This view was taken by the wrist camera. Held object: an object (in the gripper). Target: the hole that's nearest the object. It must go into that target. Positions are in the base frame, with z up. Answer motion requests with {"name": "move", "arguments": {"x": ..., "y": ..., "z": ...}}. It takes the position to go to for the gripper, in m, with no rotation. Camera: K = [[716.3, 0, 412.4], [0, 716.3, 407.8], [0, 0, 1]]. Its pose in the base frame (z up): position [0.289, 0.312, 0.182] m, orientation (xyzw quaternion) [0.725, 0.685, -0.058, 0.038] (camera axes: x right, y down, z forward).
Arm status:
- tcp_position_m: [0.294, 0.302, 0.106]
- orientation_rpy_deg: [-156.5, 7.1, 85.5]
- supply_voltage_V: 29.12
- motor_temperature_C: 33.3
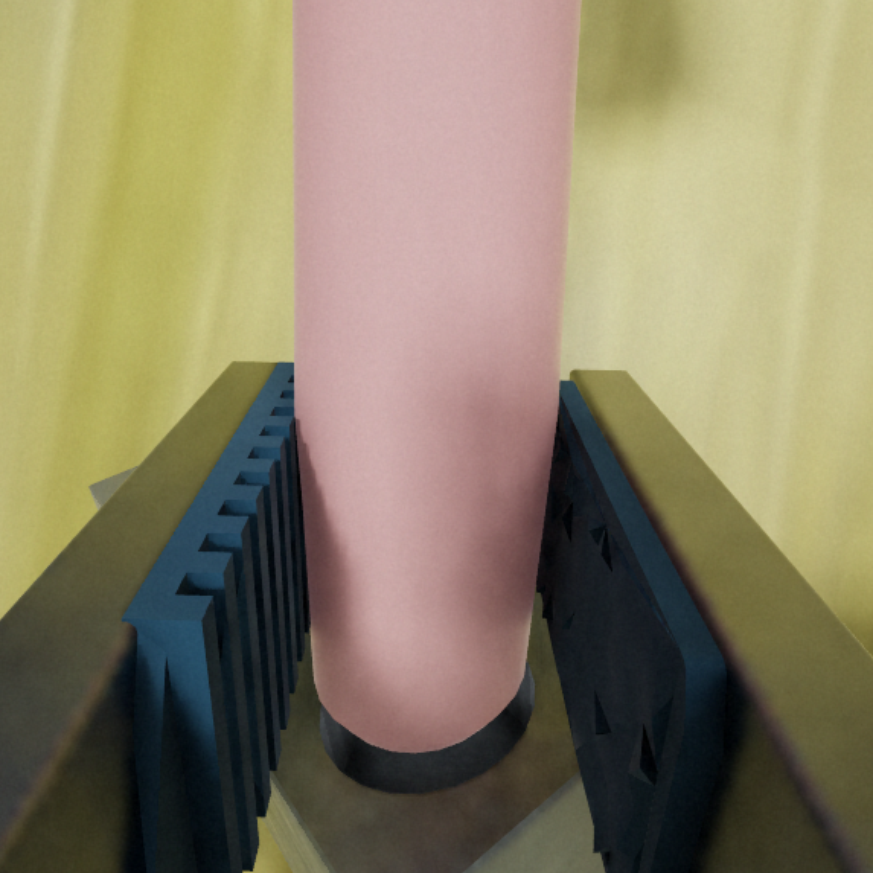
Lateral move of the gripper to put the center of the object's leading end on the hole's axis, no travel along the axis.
{"name": "move", "arguments": {"x": 0.293, "y": 0.302, "z": 0.104}}
